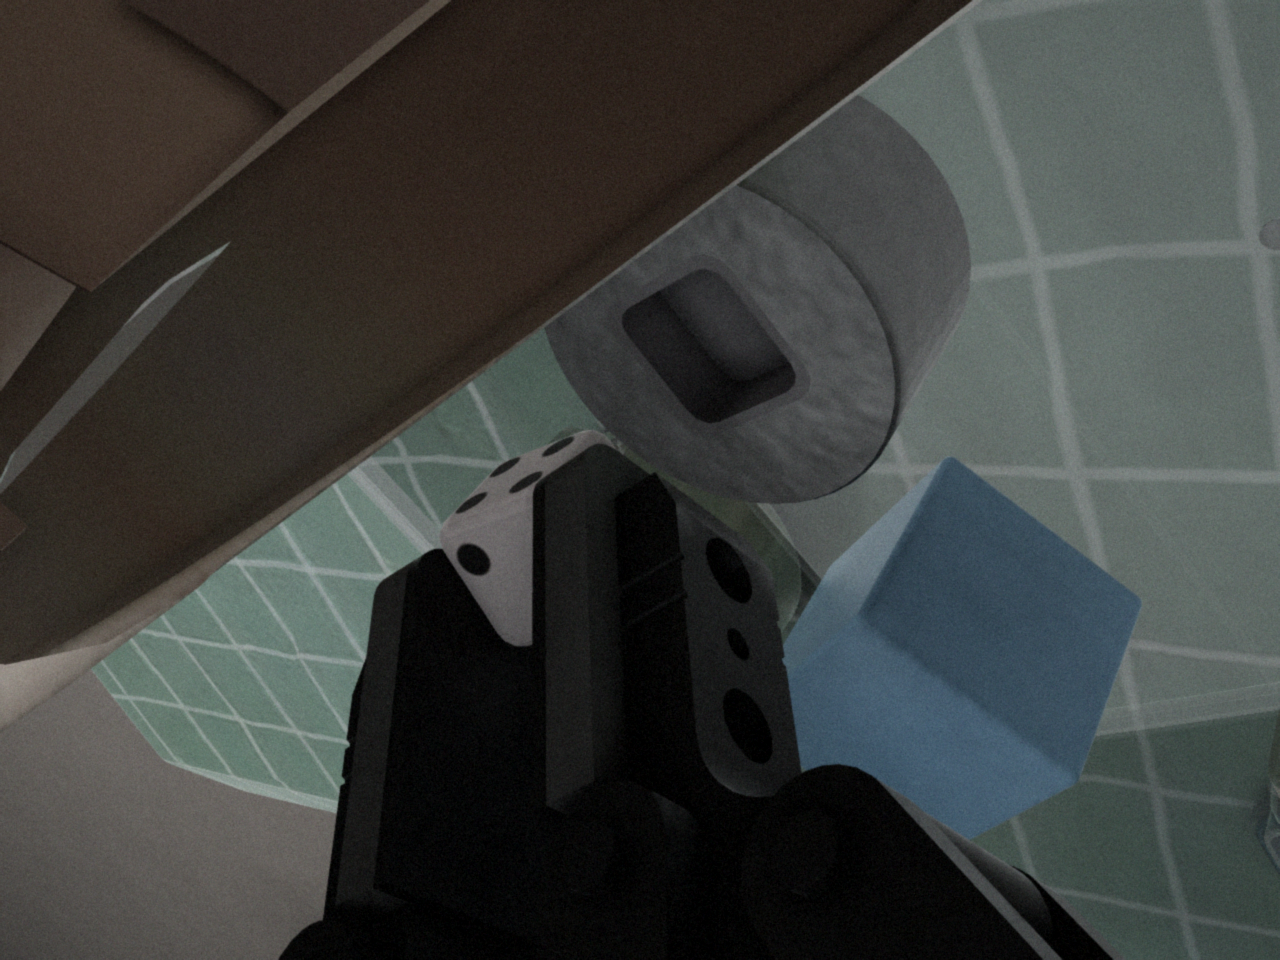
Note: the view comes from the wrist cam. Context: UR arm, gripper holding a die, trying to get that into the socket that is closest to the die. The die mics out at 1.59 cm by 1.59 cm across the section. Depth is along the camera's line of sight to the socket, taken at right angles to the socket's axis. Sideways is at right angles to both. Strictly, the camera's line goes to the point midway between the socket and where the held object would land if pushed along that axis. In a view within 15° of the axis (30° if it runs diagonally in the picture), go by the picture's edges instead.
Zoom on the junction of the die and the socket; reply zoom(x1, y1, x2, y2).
zoom(350, 160, 930, 740)
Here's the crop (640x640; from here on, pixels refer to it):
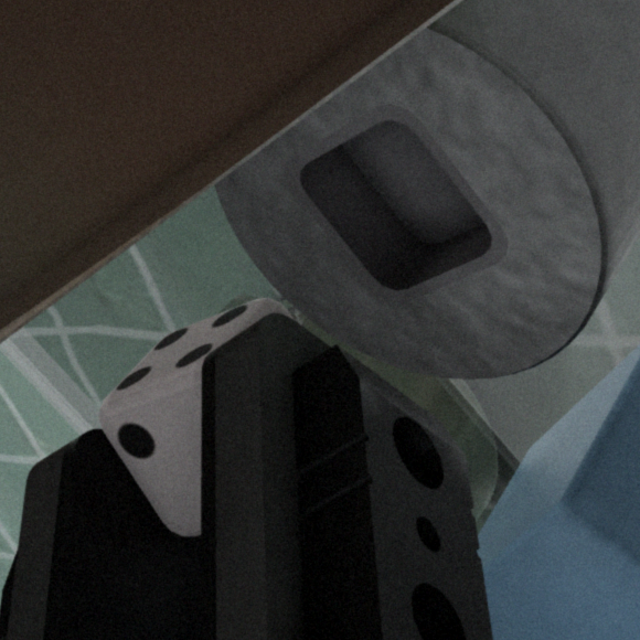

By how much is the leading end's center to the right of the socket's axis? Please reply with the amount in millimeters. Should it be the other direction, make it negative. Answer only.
0.0

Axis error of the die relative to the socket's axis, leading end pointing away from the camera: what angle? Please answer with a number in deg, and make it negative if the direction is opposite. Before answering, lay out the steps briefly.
Leading end at [260, 374]
10 mm back along its center line: [216, 429]
If it were straight, that would be at [206, 441]
The difference has a component of 13.6 px nearer to the camera
At about 6.02 px/mm, that's 13.6 / 6.02 = 2.3 mm
Its back end leans asin(2.3 / 10) = 13° that way, so its leading end points further from the camera
So: 13

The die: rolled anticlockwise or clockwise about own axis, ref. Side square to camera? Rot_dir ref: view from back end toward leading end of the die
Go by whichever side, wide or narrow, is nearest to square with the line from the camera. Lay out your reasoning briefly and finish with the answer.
Across its leading end, its midline runs from [220, 308] to [299, 438]
Square to the camera, that would run from [199, 324] to [322, 424]
So it's rolled about 25° clockwise
So: clockwise

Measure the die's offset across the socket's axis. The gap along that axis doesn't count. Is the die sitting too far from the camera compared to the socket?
No

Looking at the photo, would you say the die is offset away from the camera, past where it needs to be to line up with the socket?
No

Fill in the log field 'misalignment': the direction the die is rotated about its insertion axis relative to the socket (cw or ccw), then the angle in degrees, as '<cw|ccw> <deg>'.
cw 7
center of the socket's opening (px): [393, 209]
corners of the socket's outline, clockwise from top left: [289, 173], [398, 110], [503, 246], [388, 296]
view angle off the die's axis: 40 degrees
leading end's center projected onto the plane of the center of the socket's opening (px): [401, 199]
